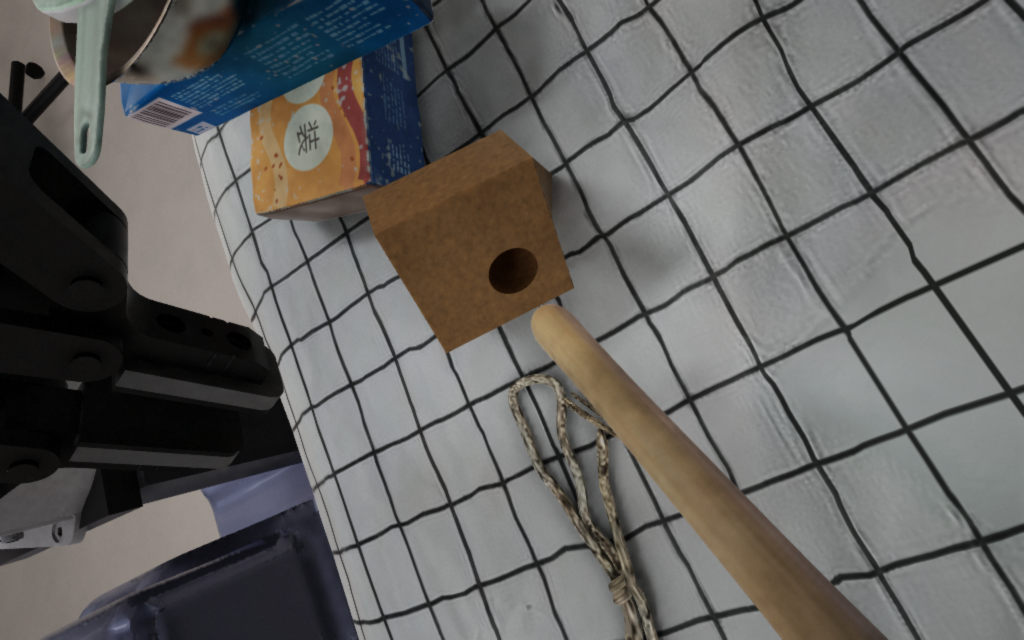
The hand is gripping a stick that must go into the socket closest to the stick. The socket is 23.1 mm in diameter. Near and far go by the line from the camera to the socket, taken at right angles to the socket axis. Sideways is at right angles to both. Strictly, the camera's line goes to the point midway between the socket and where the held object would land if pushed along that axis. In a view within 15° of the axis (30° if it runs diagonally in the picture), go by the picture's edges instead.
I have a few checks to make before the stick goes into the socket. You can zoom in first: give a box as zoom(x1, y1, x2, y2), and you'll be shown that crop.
zoom(390, 200, 670, 480)
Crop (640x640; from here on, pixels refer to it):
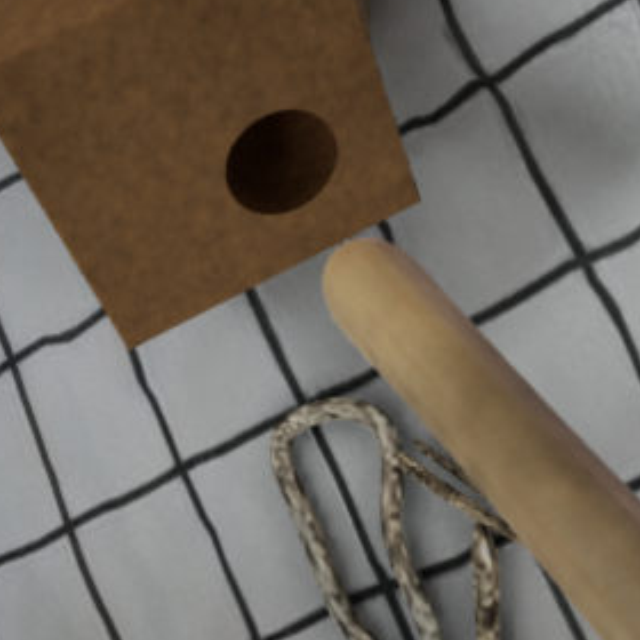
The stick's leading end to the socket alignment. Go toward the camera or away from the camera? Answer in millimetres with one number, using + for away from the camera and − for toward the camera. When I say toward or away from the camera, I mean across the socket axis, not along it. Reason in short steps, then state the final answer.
Leading end at [354, 267], socket at [282, 163]
Gap along the axis ≈ 30.1 mm
Pushed straight in, it lands at [295, 183]
Its miss has a component of 23.7 px away from the camera
Scale that way ≈ 4.11 px/mm
Offset = 23.7 / 4.11 = 5.8 mm
=> -5.8
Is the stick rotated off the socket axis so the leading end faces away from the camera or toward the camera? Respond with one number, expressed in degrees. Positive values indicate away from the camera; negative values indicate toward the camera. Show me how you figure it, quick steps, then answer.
Leading end at [354, 267]
50 mm back along its center line: [507, 440]
If it were straight, that would be at [486, 458]
The difference has a component of 2.2 px toward the camera
At about 4.22 px/mm, that's 2.2 / 4.22 = 0.5 mm
Its back end leans asin(0.5 / 50) = 1° that way, so its leading end points away from the camera
=> 1
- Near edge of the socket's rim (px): [253, 122]
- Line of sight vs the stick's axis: 42 degrees
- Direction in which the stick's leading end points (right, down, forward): [-0.39, -0.50, 0.77]
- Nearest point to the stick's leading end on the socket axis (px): [340, 247]
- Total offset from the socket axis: 5.8 mm
